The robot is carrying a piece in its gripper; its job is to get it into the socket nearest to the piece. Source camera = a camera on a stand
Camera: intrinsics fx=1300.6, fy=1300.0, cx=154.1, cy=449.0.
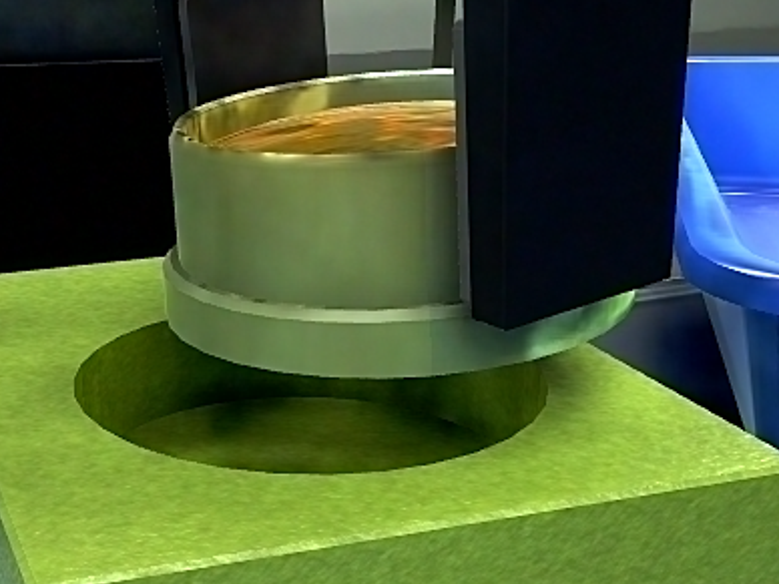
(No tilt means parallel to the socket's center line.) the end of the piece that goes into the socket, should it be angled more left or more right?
left
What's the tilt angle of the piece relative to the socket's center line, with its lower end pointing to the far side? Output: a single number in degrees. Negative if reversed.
0.6
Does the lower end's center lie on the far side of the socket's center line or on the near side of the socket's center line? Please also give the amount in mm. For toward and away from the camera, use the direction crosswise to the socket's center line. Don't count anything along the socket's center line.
9.7 mm to the far side
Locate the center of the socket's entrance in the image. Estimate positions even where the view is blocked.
[305, 375]
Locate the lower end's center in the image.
[393, 300]
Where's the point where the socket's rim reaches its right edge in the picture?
[546, 381]
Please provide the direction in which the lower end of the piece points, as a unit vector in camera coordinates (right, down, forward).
[0.10, 0.91, 0.41]
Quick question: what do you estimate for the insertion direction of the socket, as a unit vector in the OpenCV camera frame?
[0.03, 0.91, 0.41]
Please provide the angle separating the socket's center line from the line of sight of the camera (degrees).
69.1
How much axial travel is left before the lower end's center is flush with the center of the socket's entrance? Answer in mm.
9.6 mm
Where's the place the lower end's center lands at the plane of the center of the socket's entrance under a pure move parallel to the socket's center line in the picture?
[390, 356]
